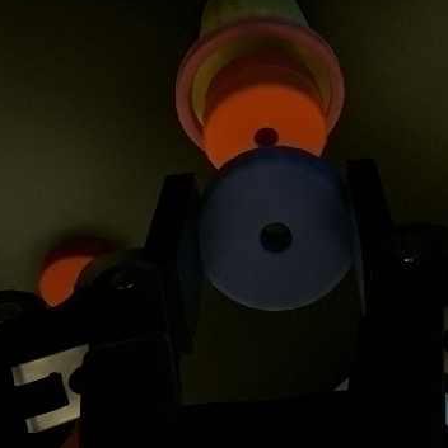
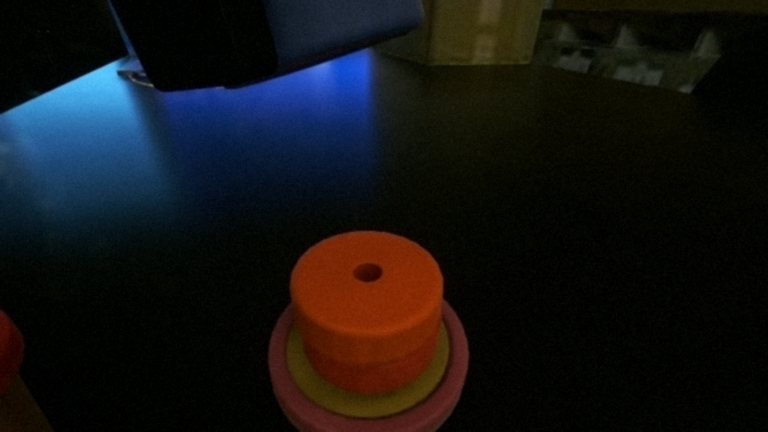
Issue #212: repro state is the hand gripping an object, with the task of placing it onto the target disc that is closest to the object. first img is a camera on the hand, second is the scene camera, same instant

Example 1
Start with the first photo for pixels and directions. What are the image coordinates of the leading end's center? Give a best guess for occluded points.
(276, 218)

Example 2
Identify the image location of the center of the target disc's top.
(266, 138)

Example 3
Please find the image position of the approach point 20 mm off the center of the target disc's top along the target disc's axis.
(273, 179)

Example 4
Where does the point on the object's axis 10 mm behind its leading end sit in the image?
(276, 235)

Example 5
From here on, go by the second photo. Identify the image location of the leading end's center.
(326, 58)

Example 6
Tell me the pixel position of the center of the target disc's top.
(368, 271)

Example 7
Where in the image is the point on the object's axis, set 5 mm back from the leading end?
(315, 28)

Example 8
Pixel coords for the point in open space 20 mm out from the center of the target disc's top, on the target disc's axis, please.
(369, 198)

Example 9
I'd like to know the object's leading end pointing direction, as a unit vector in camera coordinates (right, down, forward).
[0.29, 0.86, 0.41]

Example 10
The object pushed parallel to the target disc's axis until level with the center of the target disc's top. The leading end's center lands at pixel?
(335, 260)

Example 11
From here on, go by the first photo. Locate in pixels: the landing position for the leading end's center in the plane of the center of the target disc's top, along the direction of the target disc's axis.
(260, 113)

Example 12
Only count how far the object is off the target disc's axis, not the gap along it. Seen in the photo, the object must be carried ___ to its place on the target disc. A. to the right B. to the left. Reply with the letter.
A

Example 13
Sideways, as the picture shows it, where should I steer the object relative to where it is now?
Further right

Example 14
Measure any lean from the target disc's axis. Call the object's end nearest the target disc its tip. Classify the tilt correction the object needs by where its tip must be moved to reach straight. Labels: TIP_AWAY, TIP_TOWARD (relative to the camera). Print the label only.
TIP_TOWARD

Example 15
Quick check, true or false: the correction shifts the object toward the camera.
False

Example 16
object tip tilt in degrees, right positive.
4

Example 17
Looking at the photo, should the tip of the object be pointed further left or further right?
It should be pointed further left.

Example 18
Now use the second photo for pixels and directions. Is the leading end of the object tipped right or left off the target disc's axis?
Right

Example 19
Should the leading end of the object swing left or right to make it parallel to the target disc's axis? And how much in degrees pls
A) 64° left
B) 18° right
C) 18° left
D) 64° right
C
